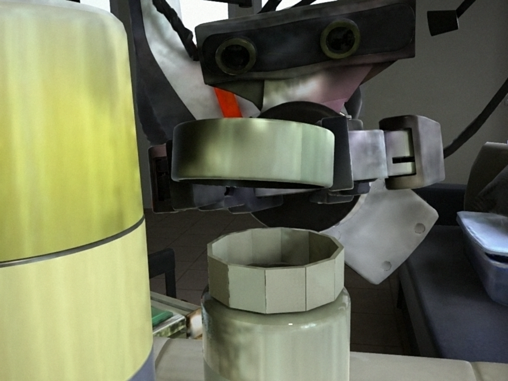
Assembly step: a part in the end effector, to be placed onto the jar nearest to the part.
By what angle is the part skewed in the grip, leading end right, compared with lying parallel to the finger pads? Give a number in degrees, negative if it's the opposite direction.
-8
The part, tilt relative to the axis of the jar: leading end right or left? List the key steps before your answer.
Leading end at [251, 184]
10 mm back along its center line: [253, 148]
If it were straight, that would be at [250, 148]
The difference has a component of 2.5 px right
At about 3.66 px/mm, that's 2.5 / 3.66 = 0.7 mm
Its top leans asin(0.7 / 10) = 4° that way, so its leading end points left
Answer: Left
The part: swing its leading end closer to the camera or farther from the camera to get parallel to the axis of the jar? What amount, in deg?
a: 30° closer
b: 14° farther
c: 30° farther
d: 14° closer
b
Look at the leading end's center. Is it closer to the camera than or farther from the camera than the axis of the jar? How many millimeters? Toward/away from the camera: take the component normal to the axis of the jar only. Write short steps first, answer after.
Leading end at [251, 184], jar at [273, 245]
Gap along the axis ≈ 17.6 mm
Pushed straight on, it lands at [253, 245]
Its miss has a component of 0.2 px farther from the camera
Scale that way ≈ 1.09 px/mm
Offset = 0.2 / 1.09 = 0.2 mm
Answer: Farther, 0.2 mm
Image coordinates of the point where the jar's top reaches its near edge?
[275, 270]
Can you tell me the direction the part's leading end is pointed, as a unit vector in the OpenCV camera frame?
[-0.05, 1.00, -0.04]
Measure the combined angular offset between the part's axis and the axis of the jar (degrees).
14°
